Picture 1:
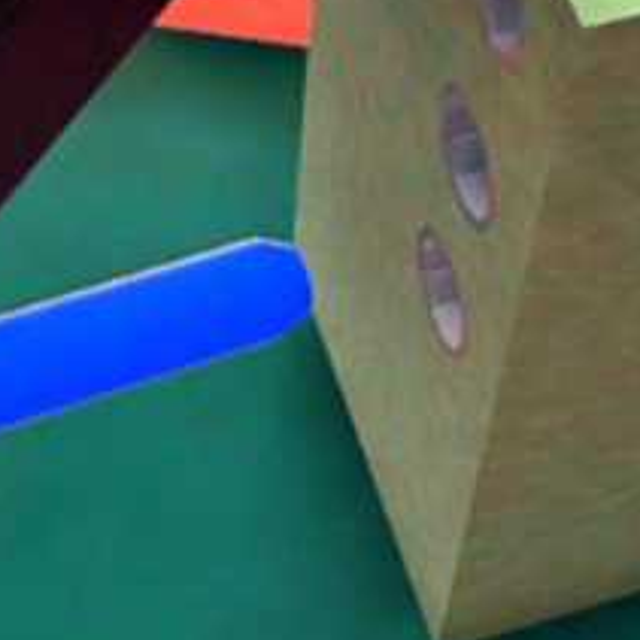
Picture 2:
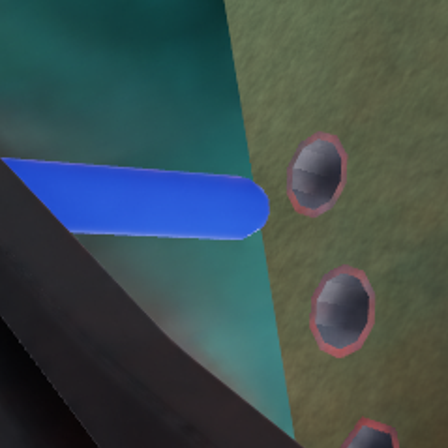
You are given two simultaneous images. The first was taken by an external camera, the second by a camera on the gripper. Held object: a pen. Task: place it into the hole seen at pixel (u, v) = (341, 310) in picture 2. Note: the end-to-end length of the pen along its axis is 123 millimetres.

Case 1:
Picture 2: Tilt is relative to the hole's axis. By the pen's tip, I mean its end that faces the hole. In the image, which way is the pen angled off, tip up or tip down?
Tip up
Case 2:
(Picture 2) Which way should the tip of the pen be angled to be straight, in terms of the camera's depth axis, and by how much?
Away from the camera, 3°
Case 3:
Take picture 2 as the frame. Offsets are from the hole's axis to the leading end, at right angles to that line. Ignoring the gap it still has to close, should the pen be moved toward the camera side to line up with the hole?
Yes
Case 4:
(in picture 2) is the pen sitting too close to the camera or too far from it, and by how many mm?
too far from the camera, 5.7 mm
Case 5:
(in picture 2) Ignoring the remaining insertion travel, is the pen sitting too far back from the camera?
Yes.
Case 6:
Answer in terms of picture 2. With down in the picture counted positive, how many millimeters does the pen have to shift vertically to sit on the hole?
9.9 mm
